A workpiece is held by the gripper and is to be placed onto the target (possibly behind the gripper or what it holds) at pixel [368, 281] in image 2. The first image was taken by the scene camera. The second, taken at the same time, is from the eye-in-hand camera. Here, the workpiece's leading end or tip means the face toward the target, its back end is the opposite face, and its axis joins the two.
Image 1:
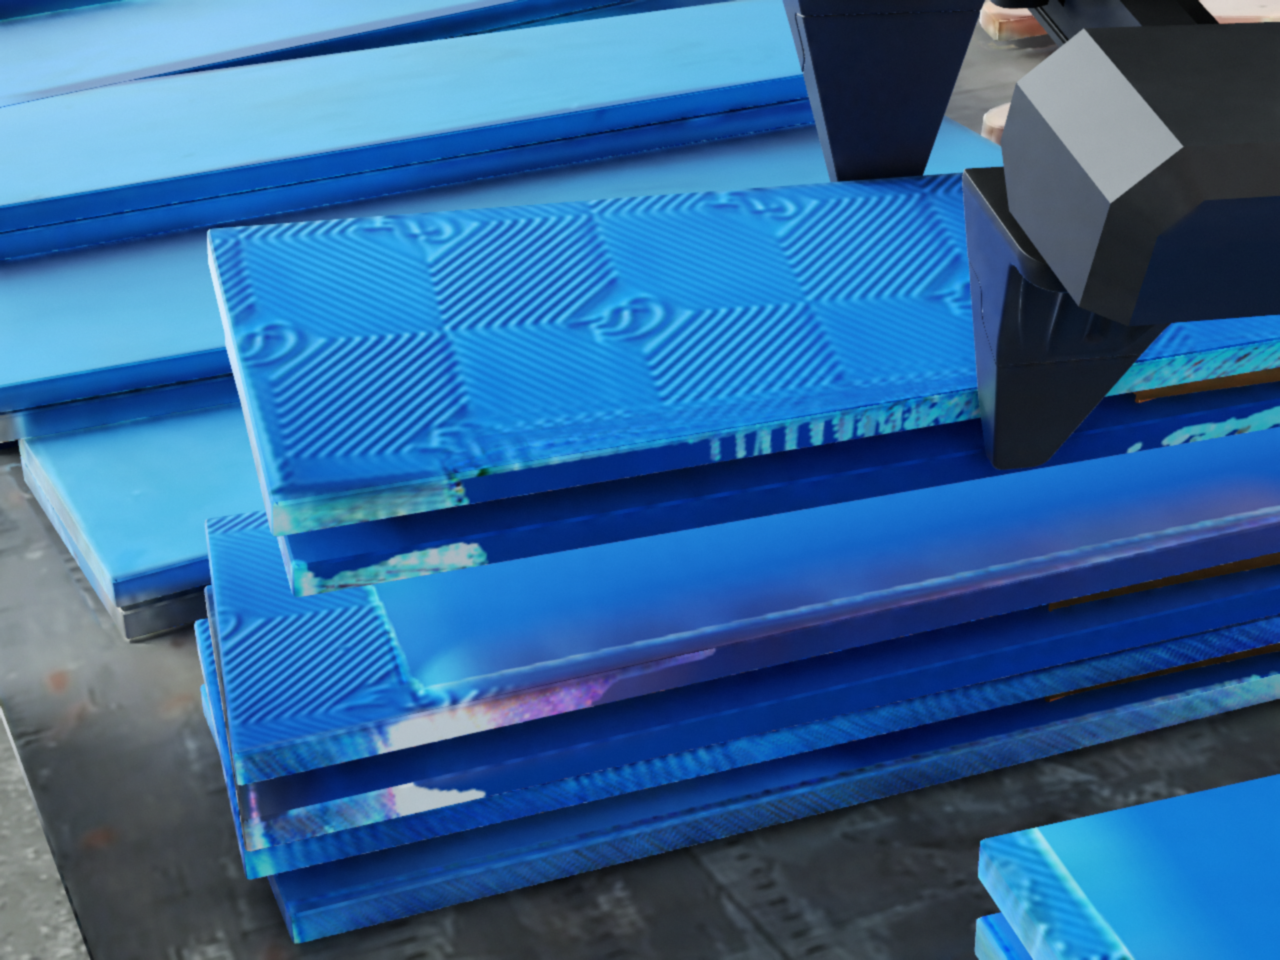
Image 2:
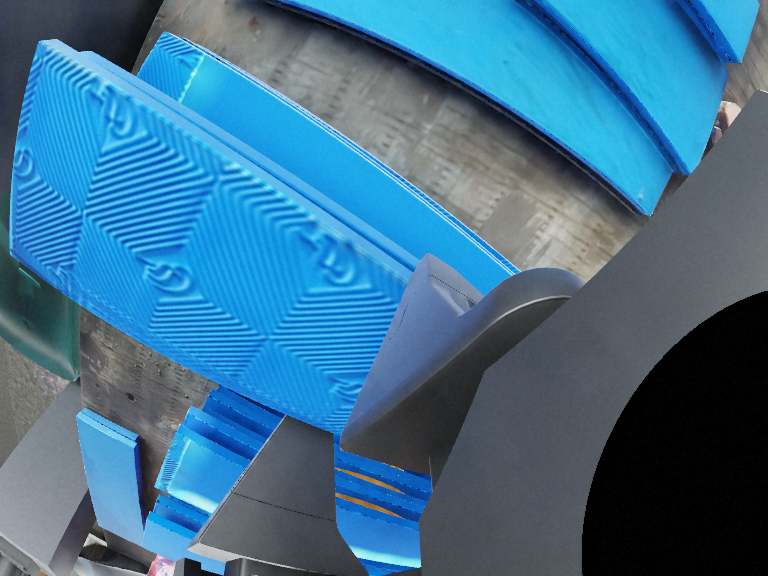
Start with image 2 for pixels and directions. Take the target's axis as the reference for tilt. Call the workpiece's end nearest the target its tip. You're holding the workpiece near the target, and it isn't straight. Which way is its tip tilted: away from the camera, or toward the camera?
toward
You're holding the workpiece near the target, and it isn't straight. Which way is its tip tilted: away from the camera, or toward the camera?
toward
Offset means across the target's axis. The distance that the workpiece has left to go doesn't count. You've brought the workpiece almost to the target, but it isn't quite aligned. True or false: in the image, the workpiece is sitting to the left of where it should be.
False
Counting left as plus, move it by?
5.6 mm
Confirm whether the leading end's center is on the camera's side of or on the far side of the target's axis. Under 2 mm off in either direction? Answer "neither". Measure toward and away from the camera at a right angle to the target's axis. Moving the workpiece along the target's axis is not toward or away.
Far side
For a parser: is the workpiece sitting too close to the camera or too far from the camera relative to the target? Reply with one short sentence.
It is too far from the camera.
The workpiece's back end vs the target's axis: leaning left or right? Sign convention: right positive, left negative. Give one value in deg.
-3
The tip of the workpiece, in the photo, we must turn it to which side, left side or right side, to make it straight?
left
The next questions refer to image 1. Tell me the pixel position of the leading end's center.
(986, 378)
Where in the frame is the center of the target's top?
(913, 512)
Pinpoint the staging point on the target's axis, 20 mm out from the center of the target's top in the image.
(917, 427)
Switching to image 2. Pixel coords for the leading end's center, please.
(383, 345)
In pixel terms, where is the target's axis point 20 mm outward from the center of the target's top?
(368, 302)
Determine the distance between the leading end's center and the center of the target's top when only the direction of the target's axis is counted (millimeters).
32.5
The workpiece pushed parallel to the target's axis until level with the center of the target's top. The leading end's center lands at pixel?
(381, 305)
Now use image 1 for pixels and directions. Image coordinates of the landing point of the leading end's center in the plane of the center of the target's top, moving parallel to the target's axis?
(977, 518)
